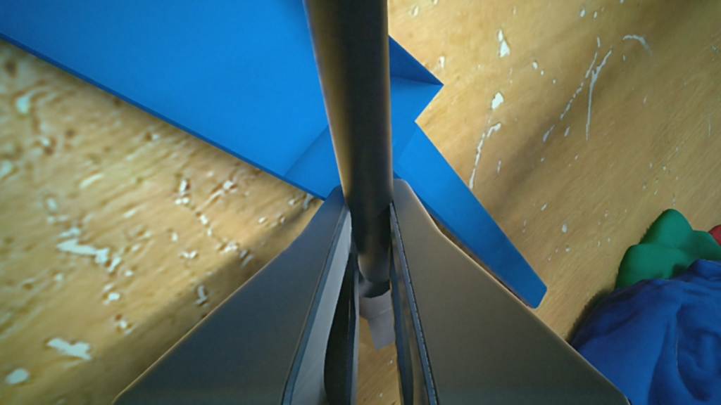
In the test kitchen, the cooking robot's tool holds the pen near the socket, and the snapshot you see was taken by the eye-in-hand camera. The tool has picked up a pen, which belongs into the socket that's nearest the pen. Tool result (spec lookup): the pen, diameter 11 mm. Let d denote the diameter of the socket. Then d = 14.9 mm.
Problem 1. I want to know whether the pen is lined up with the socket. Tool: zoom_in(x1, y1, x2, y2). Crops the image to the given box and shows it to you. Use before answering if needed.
zoom_in(250, 160, 450, 360)
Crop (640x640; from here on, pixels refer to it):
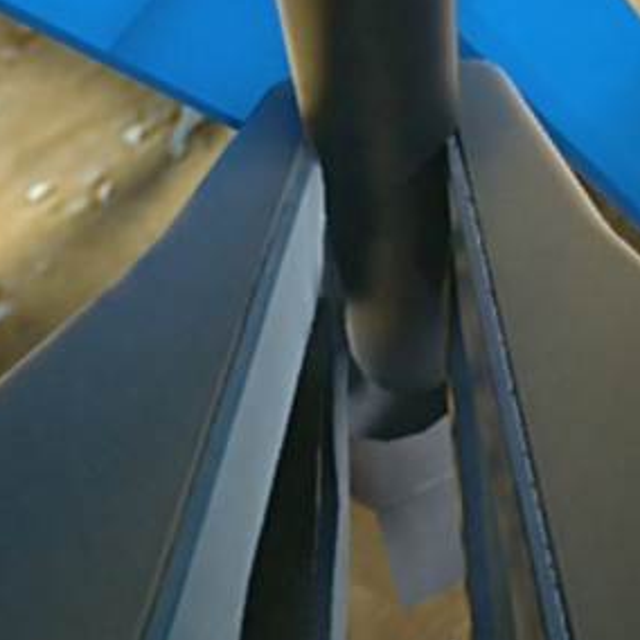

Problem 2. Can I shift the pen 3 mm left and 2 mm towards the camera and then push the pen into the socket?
Not yet. Tilt the pen's back end 17° away from the camera, pivoting on its leading end. Then make that move, and push it straight in.

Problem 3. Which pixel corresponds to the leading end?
(408, 343)

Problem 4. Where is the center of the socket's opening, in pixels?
(388, 375)

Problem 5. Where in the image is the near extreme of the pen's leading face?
(420, 397)

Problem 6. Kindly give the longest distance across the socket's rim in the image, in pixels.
156

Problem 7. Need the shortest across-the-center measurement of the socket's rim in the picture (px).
123

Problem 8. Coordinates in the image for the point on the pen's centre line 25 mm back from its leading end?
(395, 227)

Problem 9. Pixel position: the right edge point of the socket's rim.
(465, 359)

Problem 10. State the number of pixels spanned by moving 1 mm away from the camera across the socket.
8.5

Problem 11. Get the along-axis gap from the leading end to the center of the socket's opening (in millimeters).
2

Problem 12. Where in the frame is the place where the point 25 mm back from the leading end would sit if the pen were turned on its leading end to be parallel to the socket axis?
(371, 158)

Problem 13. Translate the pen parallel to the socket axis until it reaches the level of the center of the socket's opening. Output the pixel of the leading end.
(411, 355)
